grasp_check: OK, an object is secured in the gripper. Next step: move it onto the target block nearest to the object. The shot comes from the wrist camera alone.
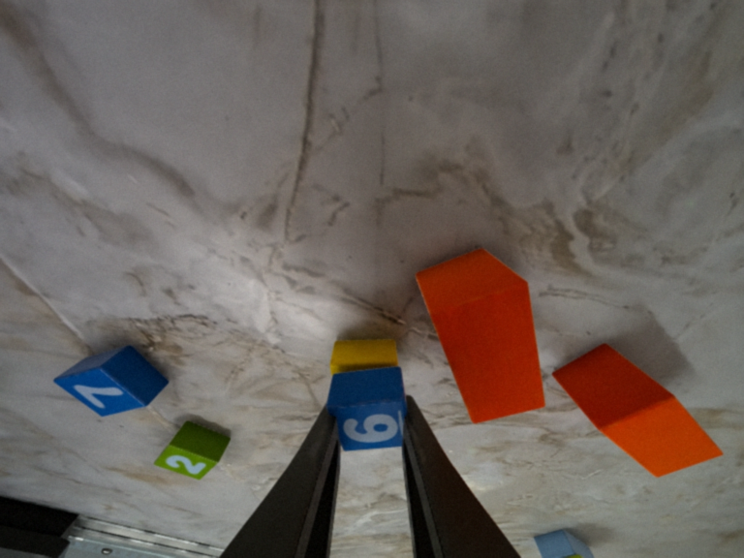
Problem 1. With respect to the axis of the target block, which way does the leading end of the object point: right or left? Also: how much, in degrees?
1° right

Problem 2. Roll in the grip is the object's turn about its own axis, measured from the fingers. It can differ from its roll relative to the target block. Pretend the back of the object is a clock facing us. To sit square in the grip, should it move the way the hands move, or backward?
It should move the way the hands move, 9°.

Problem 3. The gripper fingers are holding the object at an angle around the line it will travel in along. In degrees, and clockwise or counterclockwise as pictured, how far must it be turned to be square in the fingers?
9 degrees, clockwise

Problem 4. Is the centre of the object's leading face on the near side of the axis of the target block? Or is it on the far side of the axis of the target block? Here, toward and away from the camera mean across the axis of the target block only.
Near side

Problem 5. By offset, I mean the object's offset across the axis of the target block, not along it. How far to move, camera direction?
1.7 mm away from the camera.

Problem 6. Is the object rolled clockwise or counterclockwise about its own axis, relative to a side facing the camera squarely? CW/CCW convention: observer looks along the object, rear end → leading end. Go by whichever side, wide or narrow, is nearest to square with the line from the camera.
Counterclockwise

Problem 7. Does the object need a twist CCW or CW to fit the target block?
It needs an 8° twist CW.

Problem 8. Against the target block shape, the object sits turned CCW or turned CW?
CCW

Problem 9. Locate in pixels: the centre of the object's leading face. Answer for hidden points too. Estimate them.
(371, 392)

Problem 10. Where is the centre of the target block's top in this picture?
(365, 387)

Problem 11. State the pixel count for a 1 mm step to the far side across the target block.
1.5

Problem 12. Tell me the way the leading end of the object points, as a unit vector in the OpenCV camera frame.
[0.02, -0.43, 0.90]

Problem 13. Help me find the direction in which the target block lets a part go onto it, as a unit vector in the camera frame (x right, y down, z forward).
[0.00, -0.45, 0.89]

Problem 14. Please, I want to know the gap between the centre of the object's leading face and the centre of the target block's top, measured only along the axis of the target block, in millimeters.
3.4

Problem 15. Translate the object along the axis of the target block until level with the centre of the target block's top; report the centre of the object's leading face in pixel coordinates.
(371, 385)

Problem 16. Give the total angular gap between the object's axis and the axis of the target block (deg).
2
